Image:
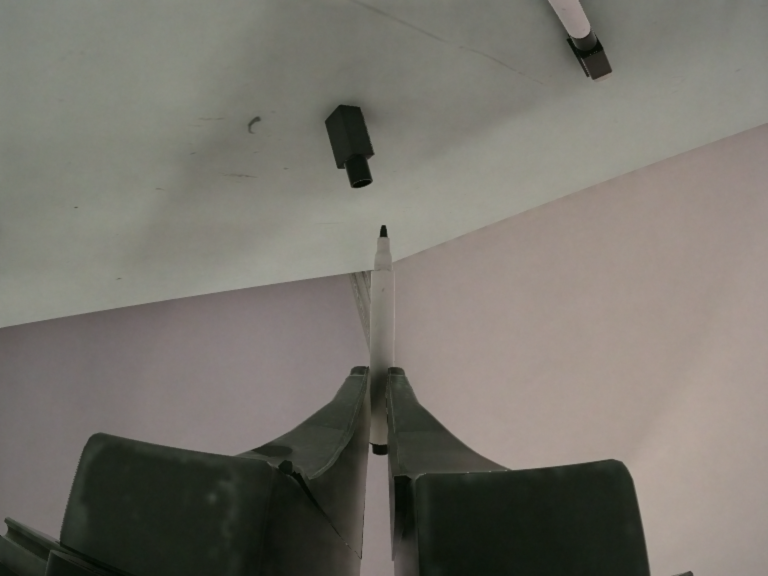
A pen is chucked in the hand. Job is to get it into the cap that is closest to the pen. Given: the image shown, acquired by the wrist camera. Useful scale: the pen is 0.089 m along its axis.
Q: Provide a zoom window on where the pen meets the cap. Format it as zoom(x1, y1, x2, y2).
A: zoom(310, 160, 470, 320)
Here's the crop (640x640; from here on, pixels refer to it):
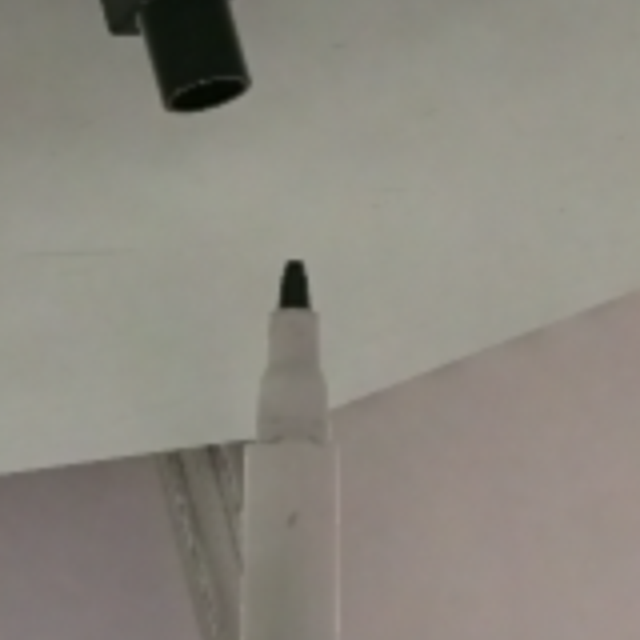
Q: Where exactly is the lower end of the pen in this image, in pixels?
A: [294, 260]
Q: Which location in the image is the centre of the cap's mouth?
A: [207, 95]
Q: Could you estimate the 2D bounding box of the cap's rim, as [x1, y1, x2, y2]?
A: [170, 79, 243, 110]
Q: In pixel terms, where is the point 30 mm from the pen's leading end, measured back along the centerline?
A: [290, 570]
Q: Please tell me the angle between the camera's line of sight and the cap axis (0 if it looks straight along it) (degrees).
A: 70.4°
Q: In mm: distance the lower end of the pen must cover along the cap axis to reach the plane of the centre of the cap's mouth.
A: 18.0 mm
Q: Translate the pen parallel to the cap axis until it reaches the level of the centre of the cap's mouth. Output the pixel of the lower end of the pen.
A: [245, 92]
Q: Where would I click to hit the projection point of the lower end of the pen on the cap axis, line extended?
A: [256, 266]
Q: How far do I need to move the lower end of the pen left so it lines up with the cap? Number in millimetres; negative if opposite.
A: +3.7
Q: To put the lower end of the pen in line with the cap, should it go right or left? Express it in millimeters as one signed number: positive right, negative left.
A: -3.7
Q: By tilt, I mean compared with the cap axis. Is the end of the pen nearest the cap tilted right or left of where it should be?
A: right
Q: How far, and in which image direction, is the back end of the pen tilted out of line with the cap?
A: 16.3° to the left
